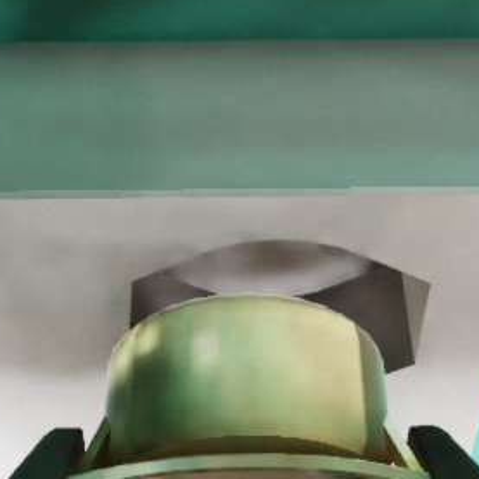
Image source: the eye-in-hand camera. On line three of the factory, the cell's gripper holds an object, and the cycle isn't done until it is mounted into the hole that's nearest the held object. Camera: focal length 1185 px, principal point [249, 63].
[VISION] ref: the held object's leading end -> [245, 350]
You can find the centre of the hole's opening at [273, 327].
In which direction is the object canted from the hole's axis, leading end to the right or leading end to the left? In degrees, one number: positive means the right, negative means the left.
0.6
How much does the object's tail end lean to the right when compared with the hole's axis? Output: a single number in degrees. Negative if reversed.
-0.6
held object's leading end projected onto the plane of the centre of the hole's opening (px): [244, 316]
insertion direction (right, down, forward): [-0.02, -0.69, 0.72]
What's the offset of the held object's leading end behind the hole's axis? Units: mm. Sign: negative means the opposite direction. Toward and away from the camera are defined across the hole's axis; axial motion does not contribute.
-2
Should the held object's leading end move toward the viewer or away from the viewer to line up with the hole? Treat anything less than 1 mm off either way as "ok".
away
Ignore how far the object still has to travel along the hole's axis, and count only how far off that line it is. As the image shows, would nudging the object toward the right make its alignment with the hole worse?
No
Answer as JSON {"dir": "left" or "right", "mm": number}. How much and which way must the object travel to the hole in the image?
{"dir": "right", "mm": 3}
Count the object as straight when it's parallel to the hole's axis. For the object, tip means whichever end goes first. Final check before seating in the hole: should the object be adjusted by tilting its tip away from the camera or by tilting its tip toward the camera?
It should be adjusted by tilting its tip 5.1° away from the camera.
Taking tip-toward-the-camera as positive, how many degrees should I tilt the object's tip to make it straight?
-5.1 degrees
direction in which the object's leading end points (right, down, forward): [-0.02, -0.75, 0.66]
